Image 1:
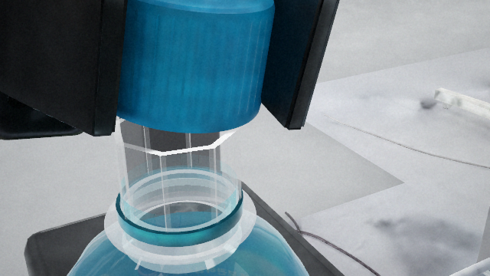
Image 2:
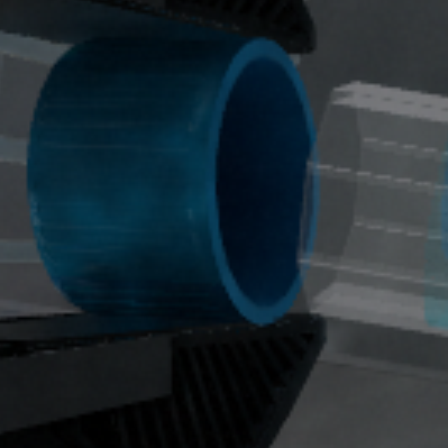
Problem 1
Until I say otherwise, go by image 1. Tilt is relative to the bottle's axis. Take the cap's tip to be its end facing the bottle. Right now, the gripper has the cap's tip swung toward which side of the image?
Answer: Left
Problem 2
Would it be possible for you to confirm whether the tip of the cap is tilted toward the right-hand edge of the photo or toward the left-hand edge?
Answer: It is tilted toward the left-hand edge.
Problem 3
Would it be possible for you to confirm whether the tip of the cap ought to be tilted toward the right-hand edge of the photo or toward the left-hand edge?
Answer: It ought to be tilted toward the right-hand edge.
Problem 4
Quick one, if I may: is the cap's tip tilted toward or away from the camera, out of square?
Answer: Away
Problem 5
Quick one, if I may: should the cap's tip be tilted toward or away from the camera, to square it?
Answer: Toward
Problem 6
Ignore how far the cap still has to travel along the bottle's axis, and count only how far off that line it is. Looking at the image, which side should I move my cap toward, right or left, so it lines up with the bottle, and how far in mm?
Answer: Left, 0.9 mm
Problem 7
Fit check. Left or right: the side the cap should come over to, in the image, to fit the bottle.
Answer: Left
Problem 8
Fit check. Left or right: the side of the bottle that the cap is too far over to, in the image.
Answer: Right
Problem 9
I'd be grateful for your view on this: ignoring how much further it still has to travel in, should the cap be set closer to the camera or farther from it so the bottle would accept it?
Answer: farther
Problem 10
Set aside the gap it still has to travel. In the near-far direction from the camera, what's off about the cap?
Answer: It's too near the camera.
